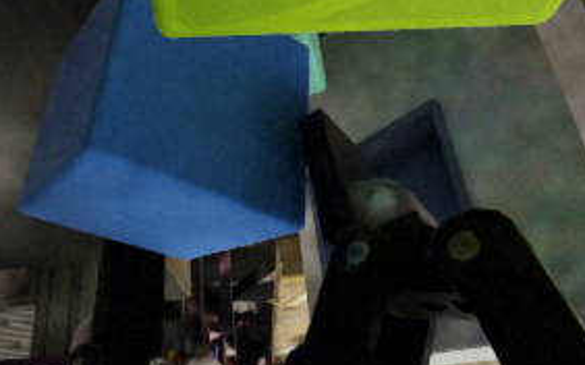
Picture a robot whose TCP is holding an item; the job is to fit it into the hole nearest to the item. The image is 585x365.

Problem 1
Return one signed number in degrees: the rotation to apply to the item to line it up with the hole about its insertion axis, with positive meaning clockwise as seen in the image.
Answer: -6.3
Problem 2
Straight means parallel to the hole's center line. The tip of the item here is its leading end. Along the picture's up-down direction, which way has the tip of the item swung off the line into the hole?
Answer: Downward
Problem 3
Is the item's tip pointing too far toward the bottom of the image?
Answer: Yes
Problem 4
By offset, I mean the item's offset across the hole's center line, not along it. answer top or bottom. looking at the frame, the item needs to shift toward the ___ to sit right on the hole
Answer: bottom
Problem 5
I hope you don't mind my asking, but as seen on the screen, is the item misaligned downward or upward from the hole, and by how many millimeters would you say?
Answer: Upward, 10.8 mm
